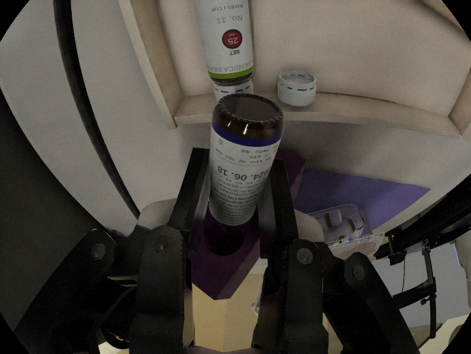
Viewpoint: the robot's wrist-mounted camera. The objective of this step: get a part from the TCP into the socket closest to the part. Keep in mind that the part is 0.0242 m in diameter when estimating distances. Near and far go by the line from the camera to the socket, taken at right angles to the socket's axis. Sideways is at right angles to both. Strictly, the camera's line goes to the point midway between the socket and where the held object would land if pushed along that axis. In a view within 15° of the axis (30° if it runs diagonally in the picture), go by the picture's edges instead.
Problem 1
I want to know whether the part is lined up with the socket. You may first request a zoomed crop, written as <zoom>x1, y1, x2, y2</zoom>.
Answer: <zoom>40, 114, 280, 354</zoom>
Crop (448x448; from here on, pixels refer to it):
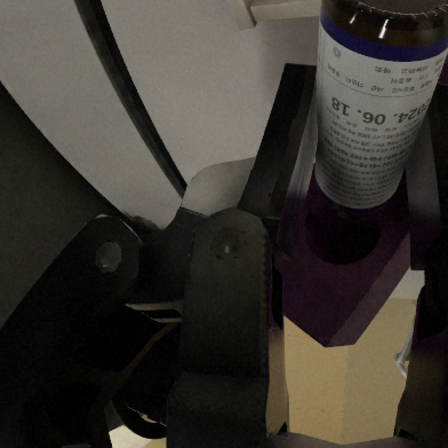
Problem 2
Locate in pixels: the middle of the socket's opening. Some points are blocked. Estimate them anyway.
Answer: (342, 226)
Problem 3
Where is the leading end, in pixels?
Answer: (353, 193)
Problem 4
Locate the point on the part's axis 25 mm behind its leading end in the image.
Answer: (362, 146)
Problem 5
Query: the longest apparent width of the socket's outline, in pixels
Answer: 78
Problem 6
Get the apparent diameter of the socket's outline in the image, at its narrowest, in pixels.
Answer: 73
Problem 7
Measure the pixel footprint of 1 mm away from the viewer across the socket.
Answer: 2.9
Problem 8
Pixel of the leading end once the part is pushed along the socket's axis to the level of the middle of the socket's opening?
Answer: (355, 199)
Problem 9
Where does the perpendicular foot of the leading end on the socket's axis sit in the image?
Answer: (339, 221)
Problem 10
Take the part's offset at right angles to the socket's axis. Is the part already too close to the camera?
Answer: No
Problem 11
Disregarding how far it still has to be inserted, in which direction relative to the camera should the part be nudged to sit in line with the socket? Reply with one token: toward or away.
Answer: toward
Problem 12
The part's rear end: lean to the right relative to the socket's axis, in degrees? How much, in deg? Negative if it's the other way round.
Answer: 15
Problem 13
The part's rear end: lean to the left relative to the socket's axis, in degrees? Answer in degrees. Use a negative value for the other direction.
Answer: -15
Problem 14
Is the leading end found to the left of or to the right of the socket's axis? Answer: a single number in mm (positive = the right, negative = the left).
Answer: 8
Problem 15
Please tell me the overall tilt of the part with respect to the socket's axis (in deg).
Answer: 15
